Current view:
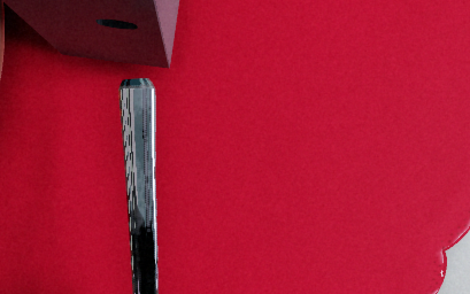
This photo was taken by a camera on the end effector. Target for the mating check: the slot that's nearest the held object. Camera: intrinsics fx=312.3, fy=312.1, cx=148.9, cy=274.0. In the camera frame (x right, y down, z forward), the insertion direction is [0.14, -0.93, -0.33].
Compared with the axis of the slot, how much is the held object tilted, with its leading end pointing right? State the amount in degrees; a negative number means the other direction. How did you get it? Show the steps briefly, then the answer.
Leading end at (136, 79)
50 mm back along its center line: (141, 248)
If it were straight, that would be at (117, 250)
The difference has a component of 24.9 px right
At about 2.96 px/mm, that's 24.9 / 2.96 = 8.4 mm
Its tail end leans asin(8.4 / 50) = 10° that way, so its leading end points left
Final answer: -10

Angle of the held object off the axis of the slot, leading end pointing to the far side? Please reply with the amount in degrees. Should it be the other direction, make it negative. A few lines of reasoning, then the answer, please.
If it were straight, the held object would be seen about 78° from end-on
It's seen about 81° from end-on
Its tail end leans 81 - 78 = 3° to the far side, so its leading end points to the near side
Final answer: -3

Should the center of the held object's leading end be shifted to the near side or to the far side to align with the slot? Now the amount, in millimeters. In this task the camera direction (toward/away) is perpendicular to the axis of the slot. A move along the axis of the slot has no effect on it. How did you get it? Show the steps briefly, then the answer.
Leading end at (136, 79), slot at (116, 24)
Gap along the axis ≈ 12.5 mm
Pushed straight in, it lands at (142, 26)
Its miss has a component of 3.5 px to the near side
Scale that way ≈ 1.51 px/mm
Offset = 3.5 / 1.51 = 2.3 mm
Final answer: 2.3 mm to the far side

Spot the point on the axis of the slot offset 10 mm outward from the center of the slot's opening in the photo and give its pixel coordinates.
(112, 66)

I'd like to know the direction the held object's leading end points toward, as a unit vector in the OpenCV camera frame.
[-0.02, -0.92, -0.39]
